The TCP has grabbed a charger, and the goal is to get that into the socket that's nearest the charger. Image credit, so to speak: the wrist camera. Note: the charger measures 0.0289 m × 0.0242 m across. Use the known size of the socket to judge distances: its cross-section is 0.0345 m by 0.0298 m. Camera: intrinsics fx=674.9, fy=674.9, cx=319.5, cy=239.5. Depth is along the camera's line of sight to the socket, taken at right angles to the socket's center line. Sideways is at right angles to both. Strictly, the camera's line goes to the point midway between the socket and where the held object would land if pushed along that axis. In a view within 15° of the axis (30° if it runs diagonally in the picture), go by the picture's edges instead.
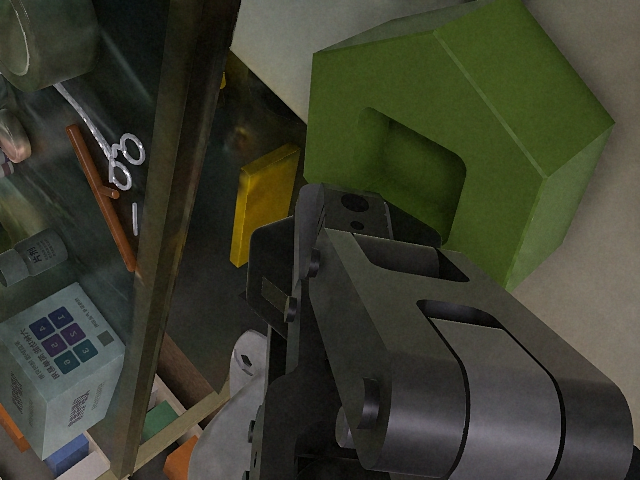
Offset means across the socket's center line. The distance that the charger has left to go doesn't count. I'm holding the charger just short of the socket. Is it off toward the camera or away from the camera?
It's off away from the camera.
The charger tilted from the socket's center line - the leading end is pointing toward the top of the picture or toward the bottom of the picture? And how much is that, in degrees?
Down, 10°
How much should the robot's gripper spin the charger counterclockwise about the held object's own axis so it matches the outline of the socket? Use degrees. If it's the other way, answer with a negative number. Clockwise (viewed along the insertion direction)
-6
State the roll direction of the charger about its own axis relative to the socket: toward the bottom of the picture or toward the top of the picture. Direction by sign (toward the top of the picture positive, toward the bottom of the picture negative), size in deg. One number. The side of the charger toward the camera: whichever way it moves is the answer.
6
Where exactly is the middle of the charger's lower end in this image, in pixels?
(399, 245)
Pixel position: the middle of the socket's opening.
(403, 177)
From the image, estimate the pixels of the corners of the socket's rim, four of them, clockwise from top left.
(360, 101), (470, 161), (444, 251), (348, 190)
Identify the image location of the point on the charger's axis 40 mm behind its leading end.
(284, 295)
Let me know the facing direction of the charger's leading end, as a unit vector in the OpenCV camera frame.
[0.74, -0.29, 0.61]
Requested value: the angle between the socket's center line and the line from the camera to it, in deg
47°
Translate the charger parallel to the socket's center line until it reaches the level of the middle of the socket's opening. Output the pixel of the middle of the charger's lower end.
(414, 234)
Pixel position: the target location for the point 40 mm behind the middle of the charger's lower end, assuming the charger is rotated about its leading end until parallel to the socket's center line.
(294, 323)
